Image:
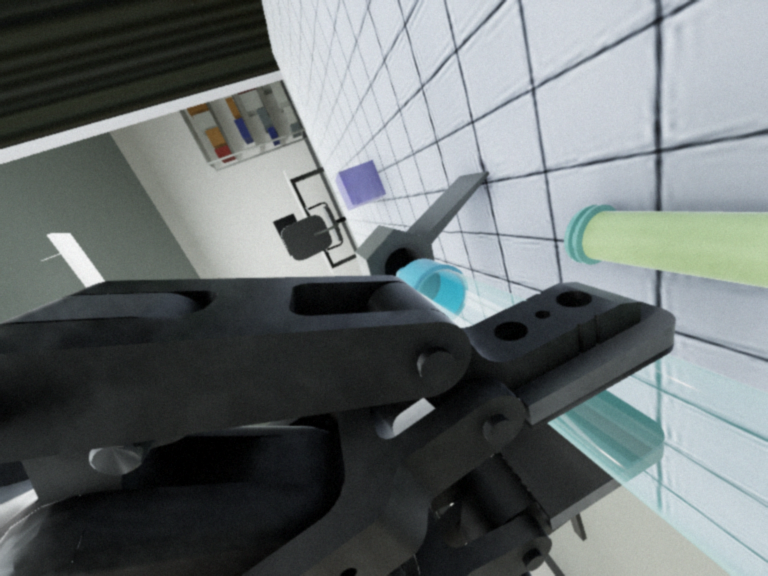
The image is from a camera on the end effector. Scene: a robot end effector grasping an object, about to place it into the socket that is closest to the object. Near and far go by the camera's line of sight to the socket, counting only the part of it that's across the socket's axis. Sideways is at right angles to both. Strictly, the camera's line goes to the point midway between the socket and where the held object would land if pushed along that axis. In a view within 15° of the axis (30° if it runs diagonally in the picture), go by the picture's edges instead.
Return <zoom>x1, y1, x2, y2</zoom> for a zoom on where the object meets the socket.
<zoom>340, 190, 490, 340</zoom>
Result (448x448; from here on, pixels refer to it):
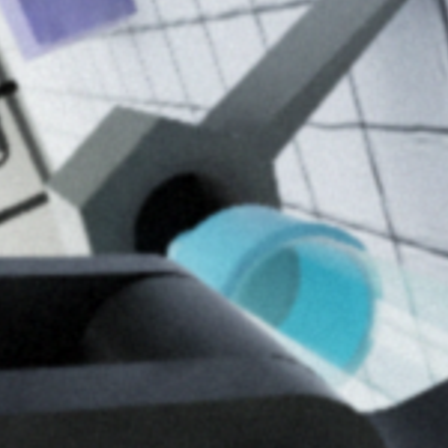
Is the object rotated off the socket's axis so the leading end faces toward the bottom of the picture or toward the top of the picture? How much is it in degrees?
1 degree down
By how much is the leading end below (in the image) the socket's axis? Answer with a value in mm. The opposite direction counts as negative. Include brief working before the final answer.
Leading end at (189, 254), socket at (191, 232)
Gap along the axis ≈ 4.1 mm
Pushed straight in, it lands at (183, 250)
Its miss has a component of 19.6 px toward the bottom of the picture
Scale that way ≈ 4.45 px/mm
Offset = 19.6 / 4.45 = 4.4 mm
So: +4.4
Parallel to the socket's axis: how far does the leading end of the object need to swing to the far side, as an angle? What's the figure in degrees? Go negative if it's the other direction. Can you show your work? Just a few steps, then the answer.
Leading end at (189, 254)
50 mm back along its center line: (308, 324)
If it were straight, that would be at (303, 327)
The difference has a component of 2.9 px to the far side
At about 5.0 px/mm, that's 2.9 / 5.0 = 0.6 mm
Its back end leans asin(0.6 / 50) = 1° that way, so its leading end points to the near side
So: +1
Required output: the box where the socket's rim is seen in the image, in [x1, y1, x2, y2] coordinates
[133, 171, 246, 290]
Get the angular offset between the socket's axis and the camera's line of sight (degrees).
26
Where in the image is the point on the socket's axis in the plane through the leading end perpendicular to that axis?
(197, 236)
